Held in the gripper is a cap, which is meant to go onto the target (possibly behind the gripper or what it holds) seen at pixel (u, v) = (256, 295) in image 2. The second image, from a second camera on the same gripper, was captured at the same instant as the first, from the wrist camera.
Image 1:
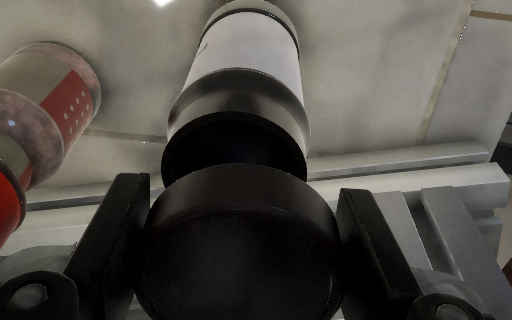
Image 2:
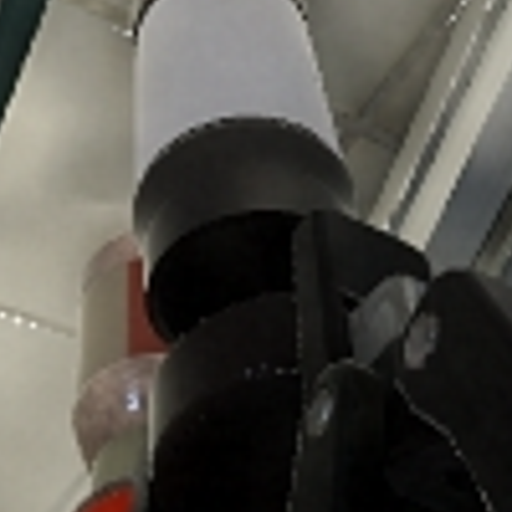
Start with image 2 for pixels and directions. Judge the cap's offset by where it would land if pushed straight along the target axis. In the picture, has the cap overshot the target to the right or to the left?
It has overshot to the right.
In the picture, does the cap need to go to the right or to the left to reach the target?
It needs to go to the left.
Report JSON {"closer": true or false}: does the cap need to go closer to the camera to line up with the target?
{"closer": false}
